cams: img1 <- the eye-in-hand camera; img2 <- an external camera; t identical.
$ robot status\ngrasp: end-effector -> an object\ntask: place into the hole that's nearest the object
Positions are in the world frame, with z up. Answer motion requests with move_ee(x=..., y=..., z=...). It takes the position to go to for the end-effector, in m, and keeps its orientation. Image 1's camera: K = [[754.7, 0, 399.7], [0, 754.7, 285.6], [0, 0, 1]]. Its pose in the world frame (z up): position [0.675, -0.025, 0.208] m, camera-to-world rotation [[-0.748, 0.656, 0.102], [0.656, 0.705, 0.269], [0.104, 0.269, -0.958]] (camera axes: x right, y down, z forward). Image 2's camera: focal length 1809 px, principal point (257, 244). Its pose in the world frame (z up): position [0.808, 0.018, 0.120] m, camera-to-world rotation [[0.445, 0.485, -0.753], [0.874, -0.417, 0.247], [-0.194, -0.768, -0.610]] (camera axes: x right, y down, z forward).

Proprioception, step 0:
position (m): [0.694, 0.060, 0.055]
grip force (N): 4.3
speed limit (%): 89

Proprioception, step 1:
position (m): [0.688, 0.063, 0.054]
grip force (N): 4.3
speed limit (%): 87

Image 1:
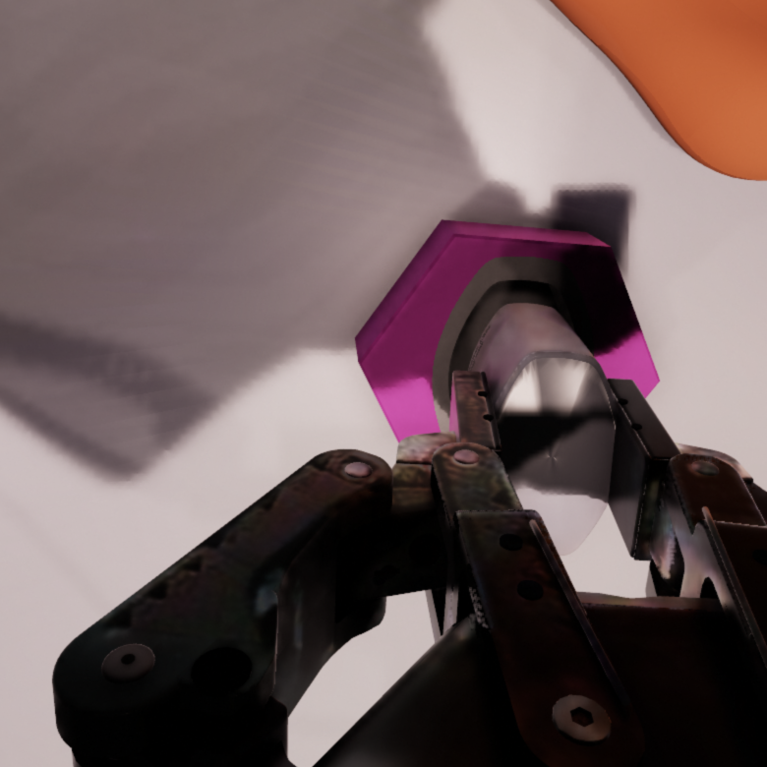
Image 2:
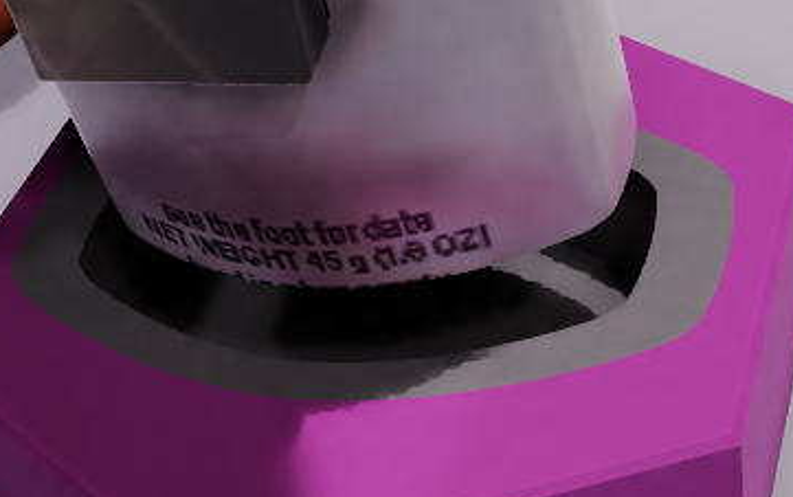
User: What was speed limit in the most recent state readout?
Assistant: 87%
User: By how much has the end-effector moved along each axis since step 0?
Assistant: [-0.006, 0.003, -0.001]
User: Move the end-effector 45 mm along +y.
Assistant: move_ee(x=0.688, y=0.108, z=0.054)
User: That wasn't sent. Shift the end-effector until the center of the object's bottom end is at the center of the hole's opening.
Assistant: move_ee(x=0.687, y=0.061, z=0.047)
